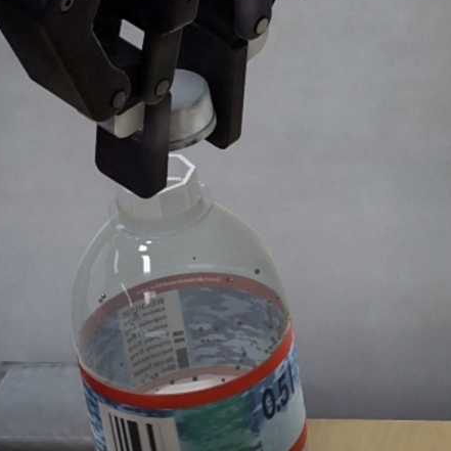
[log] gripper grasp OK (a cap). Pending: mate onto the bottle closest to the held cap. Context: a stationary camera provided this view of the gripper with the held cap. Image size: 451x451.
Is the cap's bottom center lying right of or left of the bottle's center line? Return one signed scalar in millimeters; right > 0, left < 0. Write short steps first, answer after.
Bottom at [166, 127], bottle at [154, 173]
Gap along the axis ≈ 13.6 mm
Pushed straight on, it lands at [173, 168]
Its miss has a component of 19.3 px right
Scale that way ≈ 3.49 px/mm
Offset = 19.3 / 3.49 = 5.5 mm
=> 5.5
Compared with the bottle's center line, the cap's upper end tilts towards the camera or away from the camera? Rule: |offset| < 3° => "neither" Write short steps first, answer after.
If it were straight, the cap would be seen about 61° from end-on
It's seen about 61° from end-on
Its upper end leans 61 - 61 = 0°
=> neither
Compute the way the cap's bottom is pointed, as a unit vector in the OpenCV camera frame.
[0.12, 0.85, 0.51]
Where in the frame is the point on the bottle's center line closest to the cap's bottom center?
[147, 133]
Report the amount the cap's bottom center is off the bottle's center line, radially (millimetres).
5.6 mm
